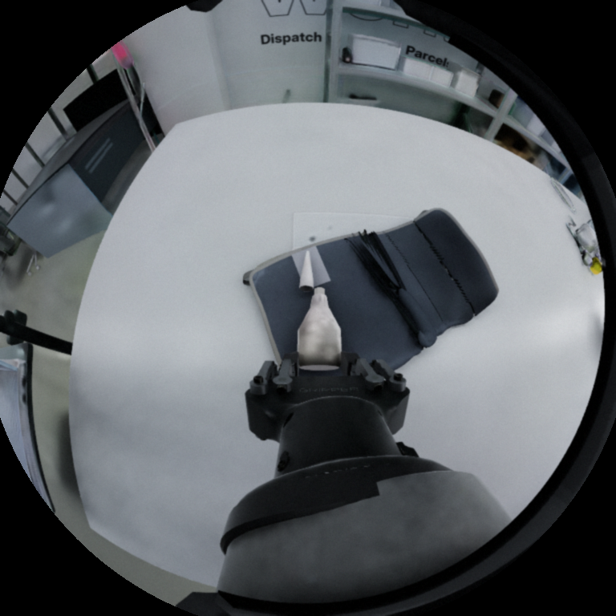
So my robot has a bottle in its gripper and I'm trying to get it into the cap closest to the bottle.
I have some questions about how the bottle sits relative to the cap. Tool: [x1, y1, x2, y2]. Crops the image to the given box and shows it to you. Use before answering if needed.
[280, 260, 380, 360]
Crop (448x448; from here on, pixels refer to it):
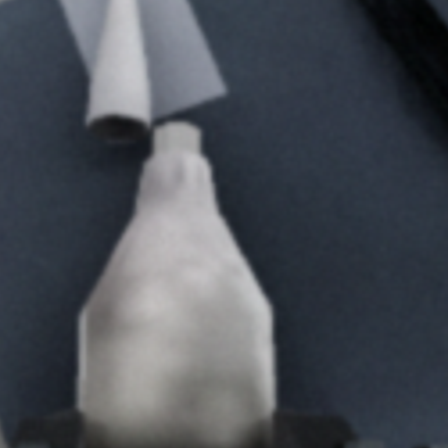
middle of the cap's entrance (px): x=118, y=128
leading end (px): x=176, y=133
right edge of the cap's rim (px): x=145, y=129
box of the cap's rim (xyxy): [91, 116, 145, 140]
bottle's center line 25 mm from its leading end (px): x=176, y=227
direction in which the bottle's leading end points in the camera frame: [0.02, -0.92, 0.39]
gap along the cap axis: 1 mm
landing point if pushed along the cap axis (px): x=176, y=128
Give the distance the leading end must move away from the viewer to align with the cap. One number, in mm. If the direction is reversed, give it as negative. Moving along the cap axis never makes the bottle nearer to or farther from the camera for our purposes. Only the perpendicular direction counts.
1
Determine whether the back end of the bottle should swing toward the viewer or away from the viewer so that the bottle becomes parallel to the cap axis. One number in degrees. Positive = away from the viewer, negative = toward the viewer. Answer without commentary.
1
